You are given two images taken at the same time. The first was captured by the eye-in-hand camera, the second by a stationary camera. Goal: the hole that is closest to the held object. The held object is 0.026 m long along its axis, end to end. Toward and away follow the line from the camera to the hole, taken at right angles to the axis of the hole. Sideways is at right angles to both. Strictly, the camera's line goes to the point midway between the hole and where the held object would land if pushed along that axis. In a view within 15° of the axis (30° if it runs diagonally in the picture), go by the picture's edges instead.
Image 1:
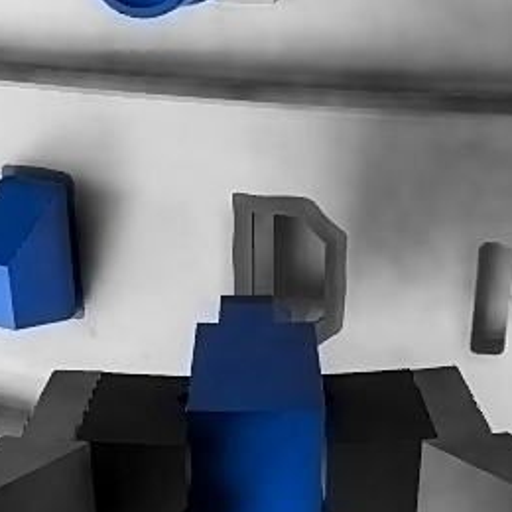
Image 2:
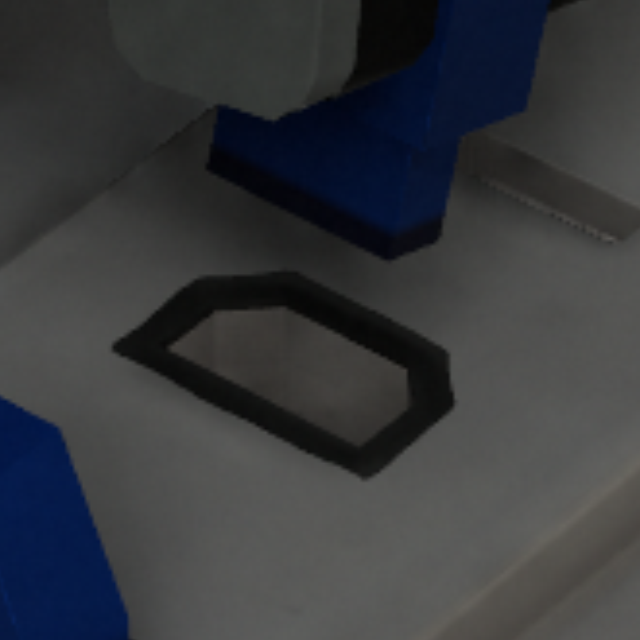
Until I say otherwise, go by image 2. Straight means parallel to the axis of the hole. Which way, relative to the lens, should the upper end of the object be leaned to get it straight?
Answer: Toward the lens
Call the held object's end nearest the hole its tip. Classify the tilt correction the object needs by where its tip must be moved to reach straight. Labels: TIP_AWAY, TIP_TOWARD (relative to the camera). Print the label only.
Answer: TIP_AWAY
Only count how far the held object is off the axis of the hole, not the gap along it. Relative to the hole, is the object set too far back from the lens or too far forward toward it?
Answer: Too far forward toward the lens, 1.4 mm.
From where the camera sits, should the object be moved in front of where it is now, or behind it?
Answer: behind
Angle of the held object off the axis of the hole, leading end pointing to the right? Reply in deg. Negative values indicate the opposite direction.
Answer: -10
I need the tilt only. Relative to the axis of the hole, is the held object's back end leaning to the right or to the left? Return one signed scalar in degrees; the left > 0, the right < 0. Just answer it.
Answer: -10
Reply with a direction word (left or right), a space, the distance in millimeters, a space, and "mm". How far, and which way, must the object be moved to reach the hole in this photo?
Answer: left 1.9 mm
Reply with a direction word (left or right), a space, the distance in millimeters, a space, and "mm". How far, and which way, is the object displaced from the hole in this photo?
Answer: right 1.9 mm
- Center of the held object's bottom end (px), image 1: [256, 353]
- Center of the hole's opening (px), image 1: [288, 278]
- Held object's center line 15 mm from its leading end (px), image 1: [256, 428]
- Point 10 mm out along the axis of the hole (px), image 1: [268, 313]
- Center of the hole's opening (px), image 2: [303, 362]
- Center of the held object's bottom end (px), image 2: [331, 201]
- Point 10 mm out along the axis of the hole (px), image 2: [303, 252]
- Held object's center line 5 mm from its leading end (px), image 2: [343, 138]
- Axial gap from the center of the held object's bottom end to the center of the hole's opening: 15.8 mm
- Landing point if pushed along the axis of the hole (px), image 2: [330, 375]
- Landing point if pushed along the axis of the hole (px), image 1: [288, 294]
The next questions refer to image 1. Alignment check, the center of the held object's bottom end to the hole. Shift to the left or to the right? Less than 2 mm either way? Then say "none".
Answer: none
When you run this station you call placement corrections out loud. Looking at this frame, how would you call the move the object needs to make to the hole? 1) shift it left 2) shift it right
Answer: 1
